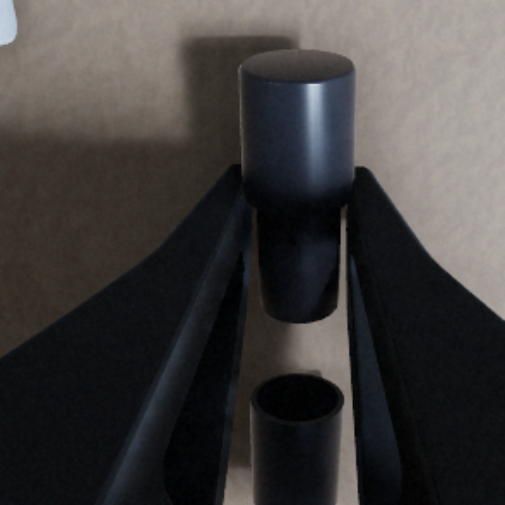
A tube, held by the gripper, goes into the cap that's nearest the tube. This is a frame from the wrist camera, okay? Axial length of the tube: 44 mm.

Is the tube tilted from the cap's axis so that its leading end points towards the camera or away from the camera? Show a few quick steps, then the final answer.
If it were straight, the tube would be seen about 61° from end-on
It's seen about 53° from end-on
Its tail end leans 61 - 53 = 8° towards the camera, so its leading end points away from the camera
Final answer: Away
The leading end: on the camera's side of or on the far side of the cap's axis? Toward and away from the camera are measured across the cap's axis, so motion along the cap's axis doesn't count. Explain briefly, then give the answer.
Leading end at [299, 300], cap at [297, 397]
Gap along the axis ≈ 23.5 mm
Pushed straight in, it lands at [297, 403]
Its miss has a component of 5.6 px towards the camera
Scale that way ≈ 3.01 px/mm
Offset = 5.6 / 3.01 = 1.9 mm
Final answer: Camera's side
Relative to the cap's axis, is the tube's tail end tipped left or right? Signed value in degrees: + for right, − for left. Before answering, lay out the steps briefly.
Leading end at [299, 300]
30 mm back along its center line: [298, 146]
If it were straight, that would be at [302, 137]
The difference has a component of 4.4 px left
At about 6.33 px/mm, that's 4.4 / 6.33 = 0.7 mm
Its tail end leans asin(0.7 / 30) = 1° that way, so its leading end points right
Final answer: -1
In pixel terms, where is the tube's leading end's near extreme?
[299, 324]
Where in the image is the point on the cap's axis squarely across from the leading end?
[299, 295]
